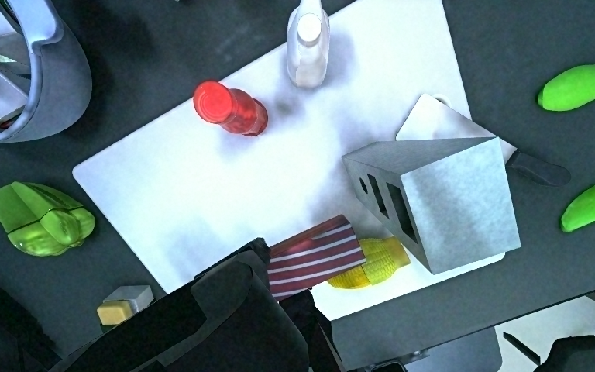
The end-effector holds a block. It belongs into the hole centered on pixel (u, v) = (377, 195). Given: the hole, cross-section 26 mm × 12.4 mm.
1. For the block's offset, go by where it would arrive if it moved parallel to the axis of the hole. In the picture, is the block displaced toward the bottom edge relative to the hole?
Yes
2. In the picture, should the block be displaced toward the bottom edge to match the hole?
No
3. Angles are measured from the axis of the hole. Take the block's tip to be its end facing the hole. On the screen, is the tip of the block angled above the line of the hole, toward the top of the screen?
Yes
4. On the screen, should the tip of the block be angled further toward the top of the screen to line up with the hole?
No
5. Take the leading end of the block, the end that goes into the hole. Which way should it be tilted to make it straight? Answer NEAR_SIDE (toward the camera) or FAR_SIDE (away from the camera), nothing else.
NEAR_SIDE
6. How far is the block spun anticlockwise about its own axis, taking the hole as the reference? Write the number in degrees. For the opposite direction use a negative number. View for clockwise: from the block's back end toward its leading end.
-1.3
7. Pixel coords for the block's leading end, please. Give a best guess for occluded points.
(355, 236)
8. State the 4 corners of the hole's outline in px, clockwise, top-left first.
(366, 173), (374, 176), (389, 220), (380, 212)
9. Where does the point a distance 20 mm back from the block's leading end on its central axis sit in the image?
(320, 252)
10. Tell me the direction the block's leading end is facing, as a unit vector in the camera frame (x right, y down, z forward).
[0.90, -0.43, -0.05]
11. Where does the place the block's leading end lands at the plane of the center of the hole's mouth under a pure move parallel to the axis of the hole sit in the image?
(394, 222)
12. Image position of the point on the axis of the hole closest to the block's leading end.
(342, 209)
